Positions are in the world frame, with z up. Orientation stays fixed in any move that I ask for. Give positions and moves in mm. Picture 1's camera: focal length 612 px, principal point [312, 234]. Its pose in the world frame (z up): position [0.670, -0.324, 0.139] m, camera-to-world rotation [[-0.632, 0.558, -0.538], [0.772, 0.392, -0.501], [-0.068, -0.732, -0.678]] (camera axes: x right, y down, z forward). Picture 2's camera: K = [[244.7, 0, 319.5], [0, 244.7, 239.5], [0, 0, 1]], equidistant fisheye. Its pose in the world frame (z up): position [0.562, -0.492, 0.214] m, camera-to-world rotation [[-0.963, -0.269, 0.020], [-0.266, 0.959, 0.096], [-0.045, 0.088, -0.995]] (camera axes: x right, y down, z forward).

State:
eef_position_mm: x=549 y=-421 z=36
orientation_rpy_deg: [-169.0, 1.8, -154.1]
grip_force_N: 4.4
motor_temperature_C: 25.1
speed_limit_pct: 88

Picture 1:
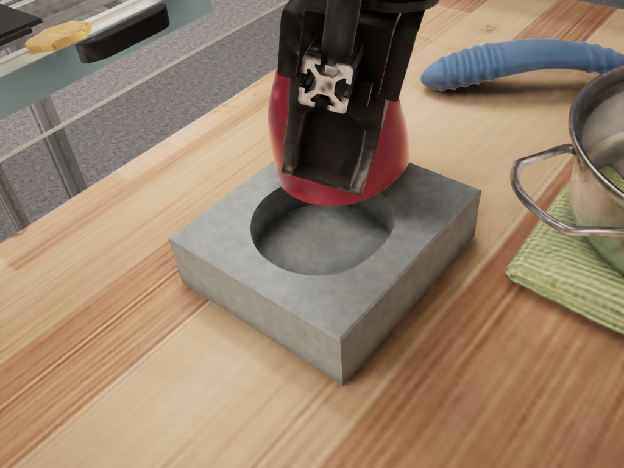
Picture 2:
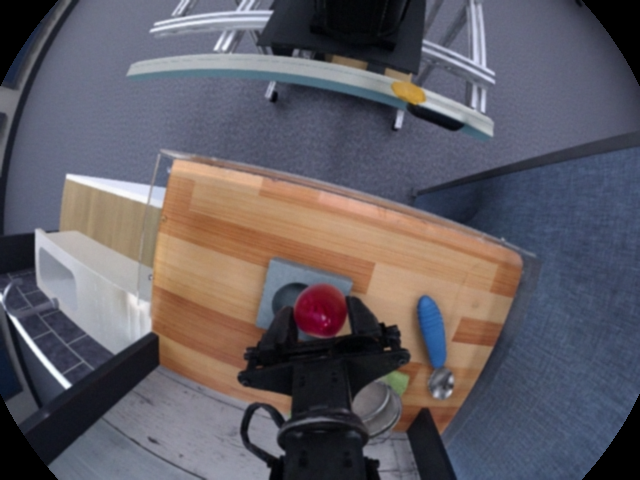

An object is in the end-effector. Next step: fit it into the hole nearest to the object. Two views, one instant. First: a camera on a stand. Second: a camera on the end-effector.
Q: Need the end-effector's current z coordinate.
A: 36
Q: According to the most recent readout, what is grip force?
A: 4.4 N
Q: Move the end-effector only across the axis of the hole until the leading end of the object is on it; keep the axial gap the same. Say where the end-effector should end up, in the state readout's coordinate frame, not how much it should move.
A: x=569 y=-414 z=36
